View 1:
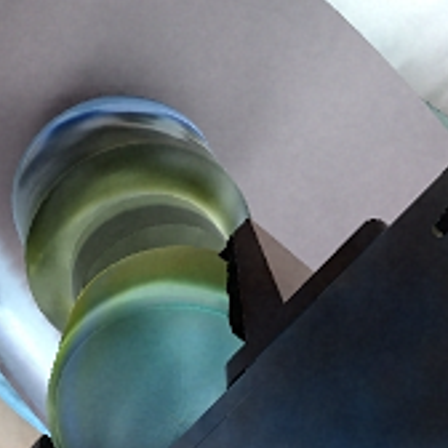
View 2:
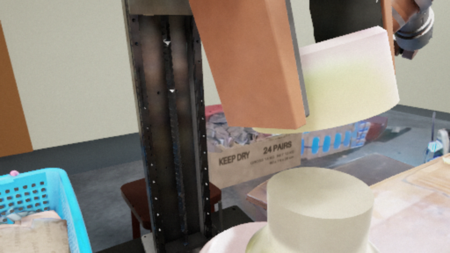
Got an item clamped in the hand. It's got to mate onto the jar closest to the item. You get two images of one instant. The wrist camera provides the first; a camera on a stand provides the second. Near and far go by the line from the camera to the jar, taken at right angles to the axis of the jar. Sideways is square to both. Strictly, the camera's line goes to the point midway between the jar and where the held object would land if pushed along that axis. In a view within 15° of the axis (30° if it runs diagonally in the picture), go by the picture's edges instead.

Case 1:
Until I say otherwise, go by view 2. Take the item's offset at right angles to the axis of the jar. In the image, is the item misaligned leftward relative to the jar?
Yes

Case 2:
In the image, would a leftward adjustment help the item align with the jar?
No

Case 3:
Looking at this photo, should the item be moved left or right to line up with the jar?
It should be moved right.

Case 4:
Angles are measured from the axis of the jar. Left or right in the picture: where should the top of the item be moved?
Right

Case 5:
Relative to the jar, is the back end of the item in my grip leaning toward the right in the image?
No

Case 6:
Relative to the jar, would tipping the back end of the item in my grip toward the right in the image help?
Yes

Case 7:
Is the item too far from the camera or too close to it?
Too far from the camera, by 2 mm.
